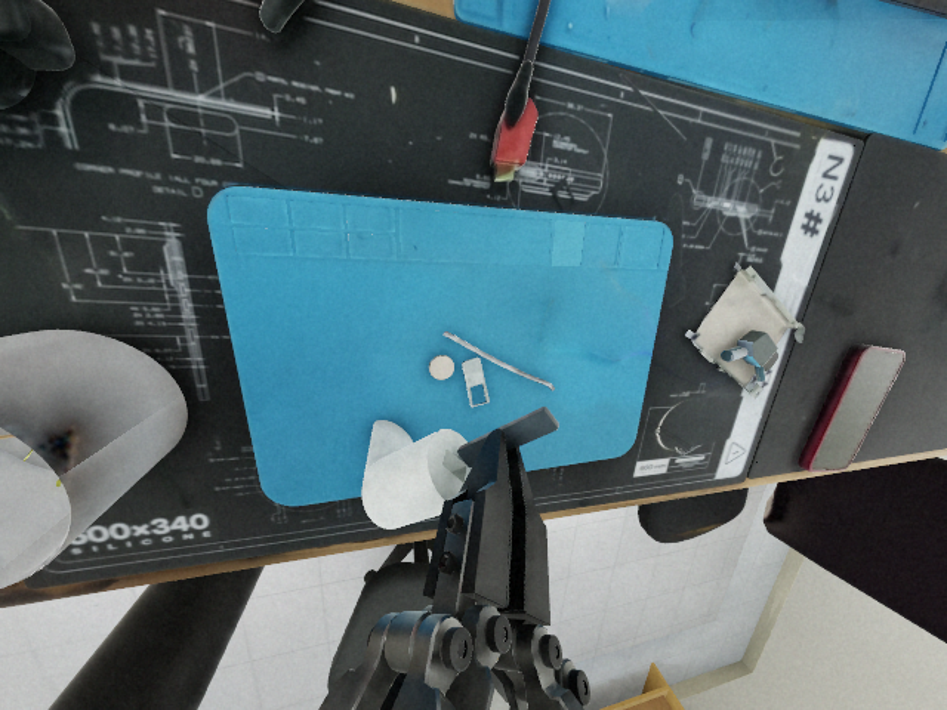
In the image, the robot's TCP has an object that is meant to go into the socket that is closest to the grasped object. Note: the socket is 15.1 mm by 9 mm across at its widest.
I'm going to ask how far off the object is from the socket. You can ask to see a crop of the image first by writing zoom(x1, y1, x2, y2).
zoom(390, 390, 540, 540)
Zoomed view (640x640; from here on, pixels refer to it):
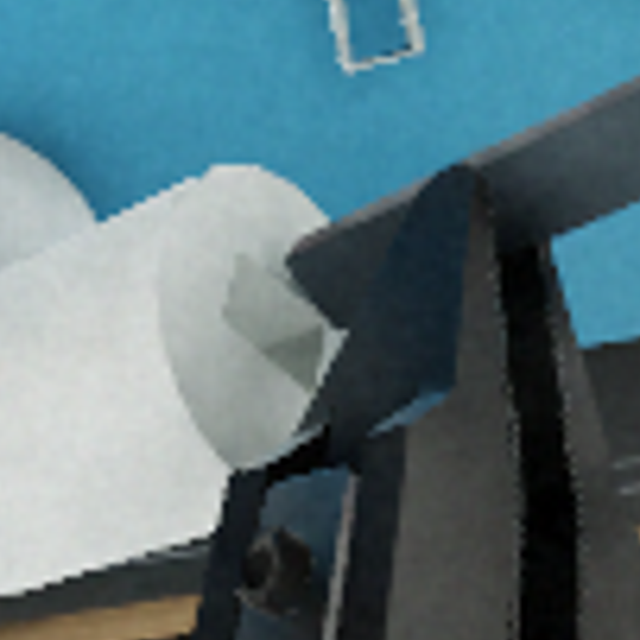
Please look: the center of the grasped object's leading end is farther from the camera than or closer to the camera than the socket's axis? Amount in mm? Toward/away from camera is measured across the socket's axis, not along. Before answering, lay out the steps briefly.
Leading end at (313, 286), socket at (276, 321)
Gap along the axis ≈ 2.4 mm
Pushed straight in, it lands at (298, 293)
Its miss has a component of 29.5 px farther from the camera
Scale that way ≈ 5.75 px/mm
Offset = 29.5 / 5.75 = 5.1 mm
Answer: farther, 5.1 mm
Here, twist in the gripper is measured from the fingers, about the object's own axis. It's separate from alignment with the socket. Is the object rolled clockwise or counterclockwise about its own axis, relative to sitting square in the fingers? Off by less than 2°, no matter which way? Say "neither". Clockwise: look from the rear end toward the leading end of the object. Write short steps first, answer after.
Across its leading end, its midline runs from (286, 249) to (341, 323)
Square in the fingers, that would run from (280, 263) to (345, 309)
So it's rolled about 23° clockwise
Answer: clockwise
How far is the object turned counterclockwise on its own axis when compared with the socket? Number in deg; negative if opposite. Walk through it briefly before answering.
Across its leading end, its midline runs from (286, 249) to (341, 323)
Matched to the socket, that would run from (281, 260) to (345, 311)
So it's rolled about 19° clockwise
Answer: -19
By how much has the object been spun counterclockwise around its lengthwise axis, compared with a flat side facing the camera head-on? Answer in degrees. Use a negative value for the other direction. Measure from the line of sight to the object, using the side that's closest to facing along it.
22
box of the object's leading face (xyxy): [278, 238, 348, 336]
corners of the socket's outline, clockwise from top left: (239, 247), (327, 323), (314, 396), (220, 319)
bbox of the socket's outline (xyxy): [220, 247, 327, 396]
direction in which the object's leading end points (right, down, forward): [-0.72, 0.50, 0.48]
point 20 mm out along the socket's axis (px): (421, 263)
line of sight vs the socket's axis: 51°
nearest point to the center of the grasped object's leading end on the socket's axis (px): (292, 315)
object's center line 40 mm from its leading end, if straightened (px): (621, 160)
